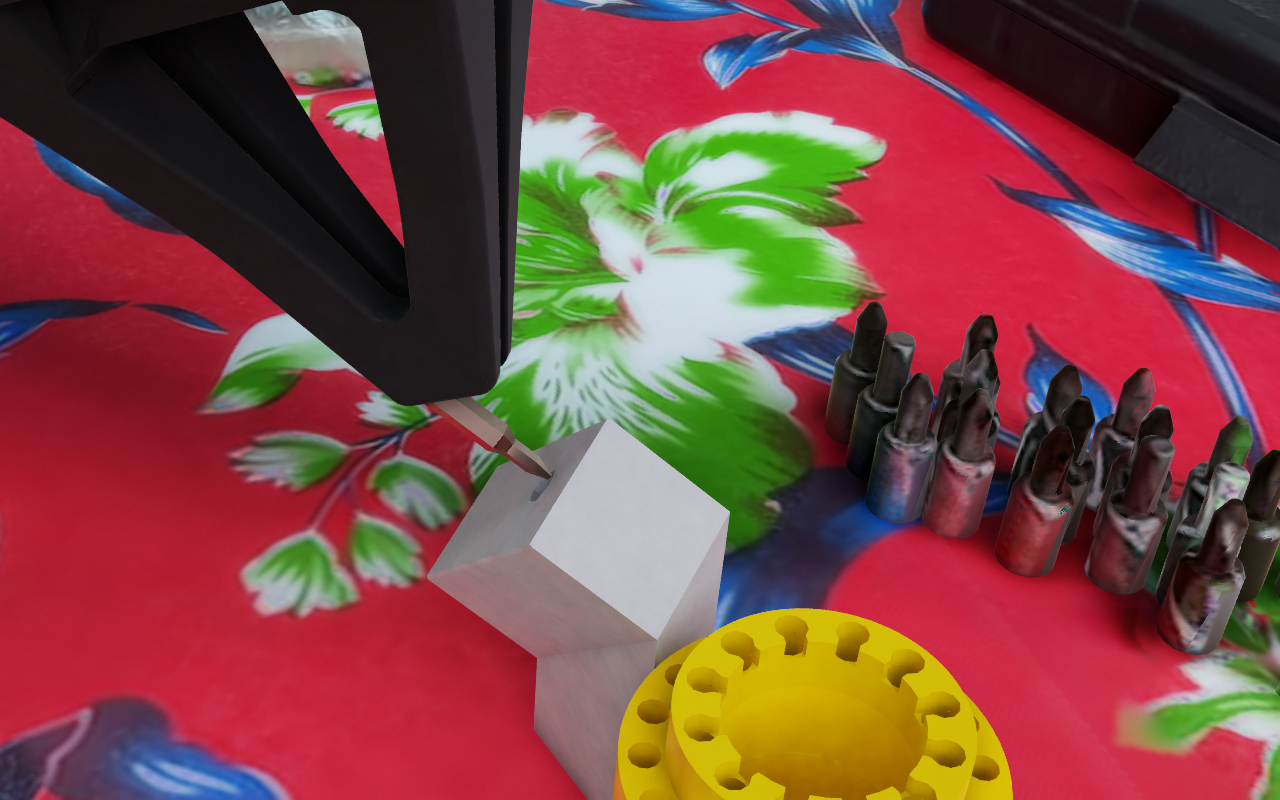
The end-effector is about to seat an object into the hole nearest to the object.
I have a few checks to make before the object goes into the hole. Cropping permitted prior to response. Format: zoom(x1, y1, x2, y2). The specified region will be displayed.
zoom(370, 360, 580, 570)
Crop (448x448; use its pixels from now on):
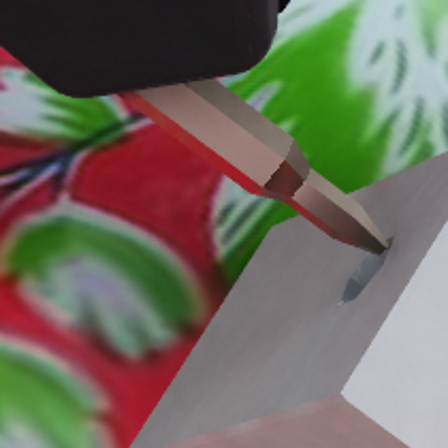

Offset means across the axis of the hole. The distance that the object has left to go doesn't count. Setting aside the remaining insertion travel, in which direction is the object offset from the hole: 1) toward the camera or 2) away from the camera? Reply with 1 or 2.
1

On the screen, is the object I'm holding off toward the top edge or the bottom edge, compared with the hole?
top

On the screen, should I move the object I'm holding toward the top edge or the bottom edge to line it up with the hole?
bottom

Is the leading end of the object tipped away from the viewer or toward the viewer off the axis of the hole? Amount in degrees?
1 degree toward

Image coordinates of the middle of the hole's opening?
(366, 270)

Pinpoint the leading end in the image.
(383, 249)

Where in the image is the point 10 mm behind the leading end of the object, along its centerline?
(260, 157)

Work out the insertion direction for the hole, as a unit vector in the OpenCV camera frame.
[0.76, 0.60, 0.25]

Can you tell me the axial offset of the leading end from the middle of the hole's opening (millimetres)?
0.9

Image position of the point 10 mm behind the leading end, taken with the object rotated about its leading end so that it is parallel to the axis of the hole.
(261, 156)

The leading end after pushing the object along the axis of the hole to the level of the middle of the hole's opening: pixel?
(394, 258)
